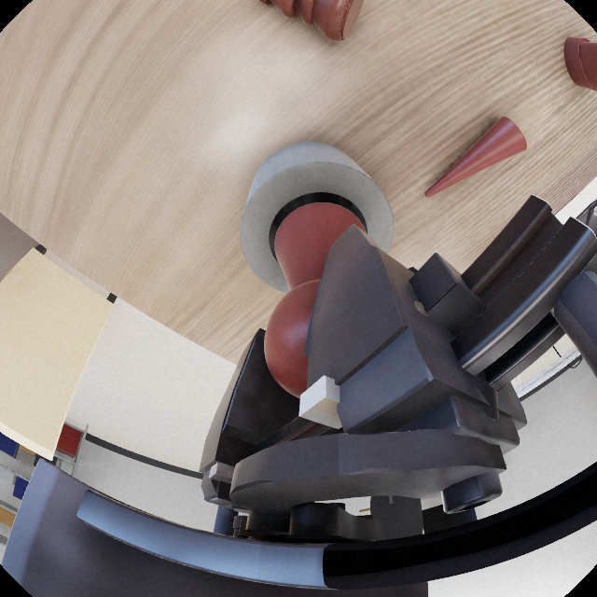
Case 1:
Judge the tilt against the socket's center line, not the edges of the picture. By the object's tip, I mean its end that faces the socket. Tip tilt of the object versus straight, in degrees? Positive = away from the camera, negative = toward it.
+4°
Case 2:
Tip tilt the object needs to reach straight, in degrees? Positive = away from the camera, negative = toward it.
-4°
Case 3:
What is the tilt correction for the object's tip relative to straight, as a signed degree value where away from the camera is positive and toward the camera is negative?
-4°
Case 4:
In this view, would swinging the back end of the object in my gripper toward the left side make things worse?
Yes
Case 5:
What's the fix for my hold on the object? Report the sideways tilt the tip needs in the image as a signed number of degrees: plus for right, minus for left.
-4°
